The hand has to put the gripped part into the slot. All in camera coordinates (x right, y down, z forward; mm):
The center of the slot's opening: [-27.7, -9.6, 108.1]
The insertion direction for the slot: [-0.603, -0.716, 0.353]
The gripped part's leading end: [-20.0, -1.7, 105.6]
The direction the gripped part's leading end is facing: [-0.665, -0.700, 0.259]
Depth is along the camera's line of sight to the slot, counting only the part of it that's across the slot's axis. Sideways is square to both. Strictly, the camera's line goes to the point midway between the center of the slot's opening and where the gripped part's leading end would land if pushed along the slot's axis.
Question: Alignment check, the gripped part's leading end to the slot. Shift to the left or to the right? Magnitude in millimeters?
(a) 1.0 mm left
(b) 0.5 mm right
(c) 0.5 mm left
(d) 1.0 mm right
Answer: a

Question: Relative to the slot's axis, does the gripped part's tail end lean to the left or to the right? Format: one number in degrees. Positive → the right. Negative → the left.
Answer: 4

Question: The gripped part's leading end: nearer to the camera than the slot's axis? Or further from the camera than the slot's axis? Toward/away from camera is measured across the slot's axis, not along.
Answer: further

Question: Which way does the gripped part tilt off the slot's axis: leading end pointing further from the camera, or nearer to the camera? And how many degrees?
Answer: 5° nearer
